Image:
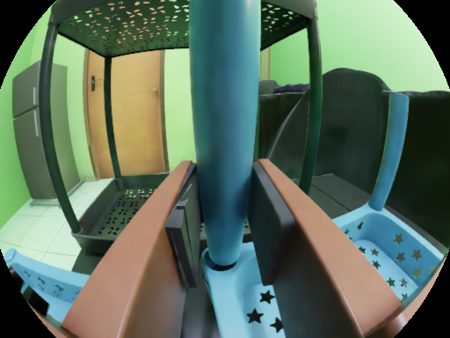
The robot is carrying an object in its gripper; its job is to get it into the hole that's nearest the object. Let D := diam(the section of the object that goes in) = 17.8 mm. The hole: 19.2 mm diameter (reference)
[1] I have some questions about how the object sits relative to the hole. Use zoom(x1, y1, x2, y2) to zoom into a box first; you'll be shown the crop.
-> zoom(160, 130, 320, 290)
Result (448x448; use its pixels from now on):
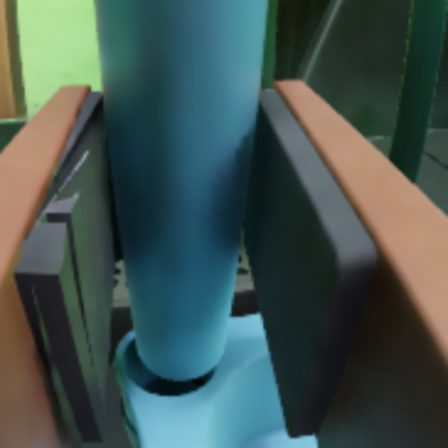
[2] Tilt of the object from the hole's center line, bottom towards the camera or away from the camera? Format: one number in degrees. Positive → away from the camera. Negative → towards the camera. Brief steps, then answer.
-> Bottom at x=180, y=345
50 mm back along its center line: x=180, y=137
If it were straight, that would be at x=182, y=115
The difference has a component of 19.2 px towards the camera
At about 2.87 px/mm, that's 19.2 / 2.87 = 6.7 mm
Its top leans asin(6.7 / 50) = 8° that way, so its bottom points away from the camera
=> 8
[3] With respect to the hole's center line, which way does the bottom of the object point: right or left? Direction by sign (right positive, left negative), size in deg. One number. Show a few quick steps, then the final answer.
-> Bottom at x=180, y=345
50 mm back along its center line: x=180, y=137
If it were straight, that would be at x=182, y=115
The difference has a component of 2.3 px left
At about 7.24 px/mm, that's 2.3 / 7.24 = 0.3 mm
Its top leans asin(0.3 / 50) = 0° that way
=> 0
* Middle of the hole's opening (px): x=170, y=357
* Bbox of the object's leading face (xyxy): [137, 312, 224, 383]
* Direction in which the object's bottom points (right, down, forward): [0.00, 0.88, 0.48]
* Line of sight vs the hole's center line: 38°
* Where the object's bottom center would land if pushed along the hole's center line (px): x=180, y=356
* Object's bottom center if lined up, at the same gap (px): x=170, y=347
